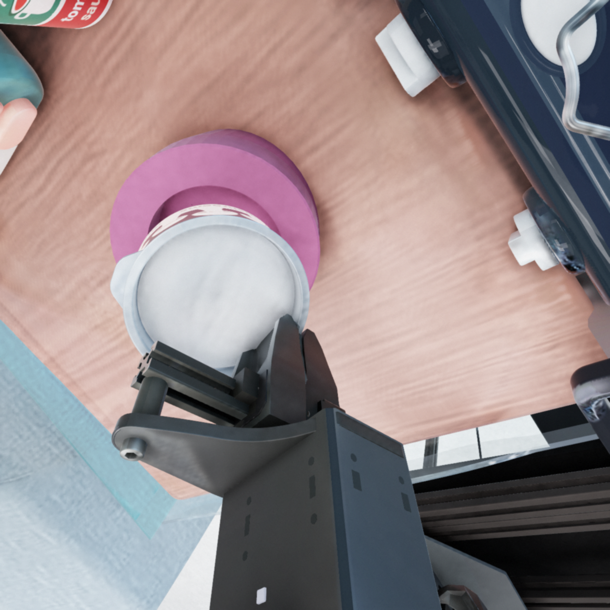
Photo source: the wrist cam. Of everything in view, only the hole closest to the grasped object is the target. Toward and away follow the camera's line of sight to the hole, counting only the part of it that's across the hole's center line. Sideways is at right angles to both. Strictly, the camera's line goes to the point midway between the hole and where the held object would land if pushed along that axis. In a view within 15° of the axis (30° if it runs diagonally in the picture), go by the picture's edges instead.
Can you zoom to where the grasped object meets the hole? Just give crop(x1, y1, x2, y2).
crop(90, 140, 350, 400)
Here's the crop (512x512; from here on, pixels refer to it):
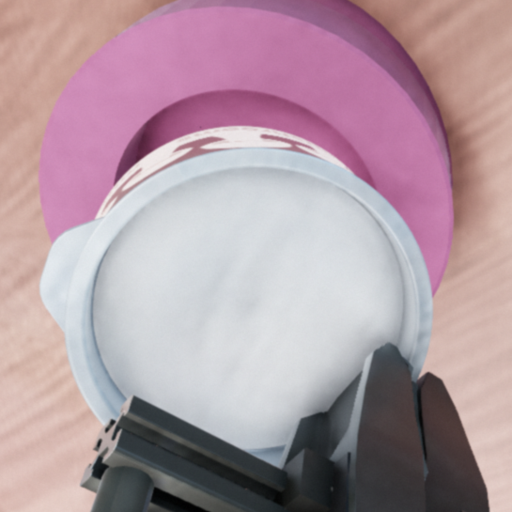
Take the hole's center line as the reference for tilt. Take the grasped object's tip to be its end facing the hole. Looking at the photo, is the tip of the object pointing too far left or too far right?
It's pointing too far left.
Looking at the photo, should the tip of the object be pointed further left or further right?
It should be pointed further right.
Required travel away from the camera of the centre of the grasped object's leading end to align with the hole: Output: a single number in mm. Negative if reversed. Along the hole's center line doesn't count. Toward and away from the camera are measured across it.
3.9
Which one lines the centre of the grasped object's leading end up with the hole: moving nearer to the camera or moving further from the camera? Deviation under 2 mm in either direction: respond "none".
further
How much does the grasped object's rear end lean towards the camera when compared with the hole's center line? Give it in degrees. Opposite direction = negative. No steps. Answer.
16
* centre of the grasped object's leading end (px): [245, 277]
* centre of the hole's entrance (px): [248, 222]
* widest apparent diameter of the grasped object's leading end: 306 px
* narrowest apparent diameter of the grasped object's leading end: 286 px
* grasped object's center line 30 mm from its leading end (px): [257, 325]
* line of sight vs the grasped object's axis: 18 degrees
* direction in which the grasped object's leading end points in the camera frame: [-0.26, -0.35, 0.90]
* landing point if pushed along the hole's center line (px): [269, 216]
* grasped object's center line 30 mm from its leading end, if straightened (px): [217, 352]
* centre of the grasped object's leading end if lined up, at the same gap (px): [222, 284]
